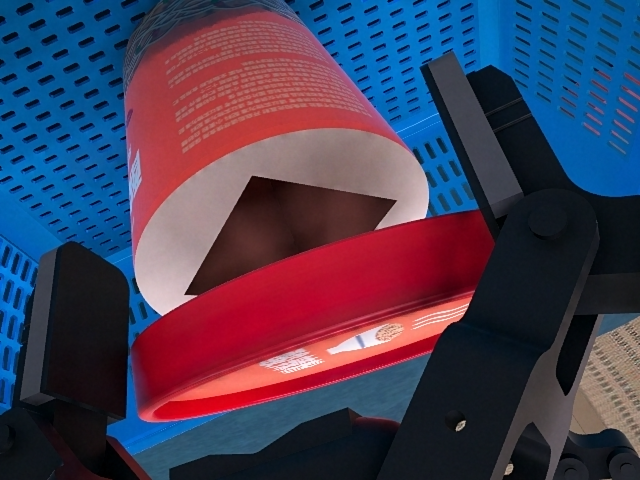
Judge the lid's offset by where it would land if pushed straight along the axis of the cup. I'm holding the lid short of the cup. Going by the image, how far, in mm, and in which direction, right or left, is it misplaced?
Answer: 10 mm, right

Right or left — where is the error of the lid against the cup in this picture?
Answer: Right

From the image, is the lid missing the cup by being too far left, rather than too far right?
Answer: No

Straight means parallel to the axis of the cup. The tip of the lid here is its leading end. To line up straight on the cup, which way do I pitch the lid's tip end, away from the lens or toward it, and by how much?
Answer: Away from the lens, 18°

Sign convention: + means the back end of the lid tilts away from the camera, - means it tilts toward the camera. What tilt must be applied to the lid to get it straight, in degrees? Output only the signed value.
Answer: -18

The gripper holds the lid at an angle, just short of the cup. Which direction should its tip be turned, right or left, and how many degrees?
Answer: Left, 6 degrees

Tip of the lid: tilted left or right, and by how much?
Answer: Right by 6°

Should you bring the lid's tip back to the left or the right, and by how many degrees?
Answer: The left, 6°

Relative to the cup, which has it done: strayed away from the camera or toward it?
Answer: toward

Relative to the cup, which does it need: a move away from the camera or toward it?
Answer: away

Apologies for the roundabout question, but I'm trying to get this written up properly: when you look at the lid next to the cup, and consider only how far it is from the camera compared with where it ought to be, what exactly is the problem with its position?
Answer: It's too close to the camera
